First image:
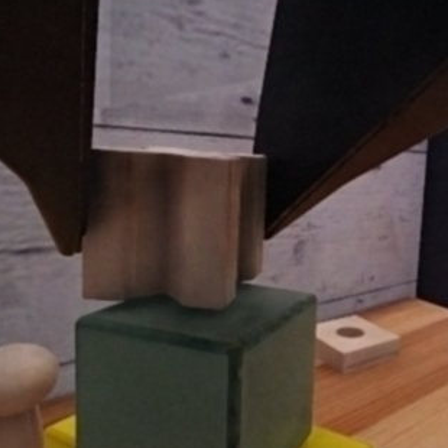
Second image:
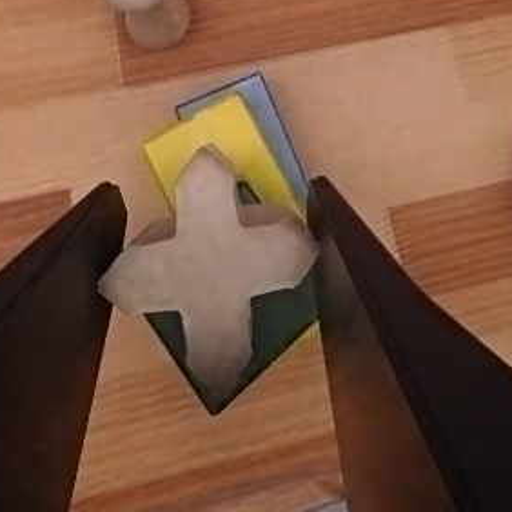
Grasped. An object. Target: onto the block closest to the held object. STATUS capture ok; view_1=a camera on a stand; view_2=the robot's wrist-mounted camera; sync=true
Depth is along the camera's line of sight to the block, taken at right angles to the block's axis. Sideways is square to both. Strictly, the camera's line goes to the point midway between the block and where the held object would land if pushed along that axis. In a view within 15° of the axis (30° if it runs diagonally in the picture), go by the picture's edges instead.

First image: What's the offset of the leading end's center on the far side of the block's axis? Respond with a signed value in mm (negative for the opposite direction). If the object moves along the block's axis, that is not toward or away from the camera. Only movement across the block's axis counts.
9.3
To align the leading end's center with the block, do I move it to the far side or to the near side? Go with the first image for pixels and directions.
Near side
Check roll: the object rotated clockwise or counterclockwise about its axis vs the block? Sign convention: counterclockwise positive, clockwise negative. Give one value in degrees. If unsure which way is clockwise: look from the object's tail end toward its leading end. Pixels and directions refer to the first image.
15
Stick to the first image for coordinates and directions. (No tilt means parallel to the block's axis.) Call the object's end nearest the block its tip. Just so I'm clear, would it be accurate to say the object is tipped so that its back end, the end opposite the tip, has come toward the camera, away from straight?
Yes
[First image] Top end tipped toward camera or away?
toward
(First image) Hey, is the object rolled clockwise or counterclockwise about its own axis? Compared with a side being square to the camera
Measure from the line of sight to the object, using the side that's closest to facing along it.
Clockwise
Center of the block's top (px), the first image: [211, 302]
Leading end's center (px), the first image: [183, 283]
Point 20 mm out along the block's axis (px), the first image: [215, 189]
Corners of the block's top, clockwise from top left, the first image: [70, 316], [195, 273], [320, 292], [236, 347]
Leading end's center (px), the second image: [218, 234]
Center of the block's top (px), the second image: [228, 293]
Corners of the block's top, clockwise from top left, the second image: [119, 282], [243, 177], [338, 304], [212, 423]
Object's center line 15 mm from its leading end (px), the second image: [214, 252]
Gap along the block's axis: 0.9 mm
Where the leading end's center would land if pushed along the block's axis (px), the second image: [218, 234]
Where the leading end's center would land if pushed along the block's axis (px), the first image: [183, 288]
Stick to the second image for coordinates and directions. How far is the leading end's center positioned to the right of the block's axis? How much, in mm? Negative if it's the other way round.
-2.2
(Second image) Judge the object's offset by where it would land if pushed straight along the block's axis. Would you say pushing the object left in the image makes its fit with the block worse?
Yes
